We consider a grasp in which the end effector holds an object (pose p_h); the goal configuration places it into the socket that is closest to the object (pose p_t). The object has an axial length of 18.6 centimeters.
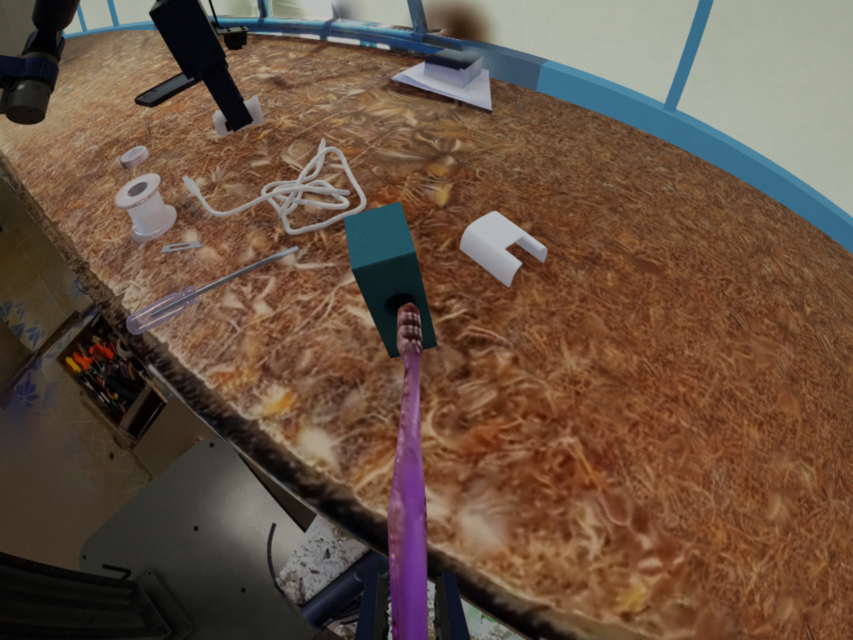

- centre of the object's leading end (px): [408, 307]
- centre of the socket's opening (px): [399, 304]
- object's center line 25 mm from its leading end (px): [408, 345]
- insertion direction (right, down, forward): [-0.23, -0.79, 0.56]
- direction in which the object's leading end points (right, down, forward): [-0.03, -0.76, 0.65]
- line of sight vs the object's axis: 47°
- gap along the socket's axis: 0.4 cm
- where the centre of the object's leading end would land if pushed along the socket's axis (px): [407, 300]
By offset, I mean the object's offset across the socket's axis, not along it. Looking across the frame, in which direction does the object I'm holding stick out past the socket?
To the right.
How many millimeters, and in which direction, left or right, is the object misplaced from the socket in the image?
4 mm, right
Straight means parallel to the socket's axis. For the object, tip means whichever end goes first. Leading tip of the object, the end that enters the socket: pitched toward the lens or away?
Away
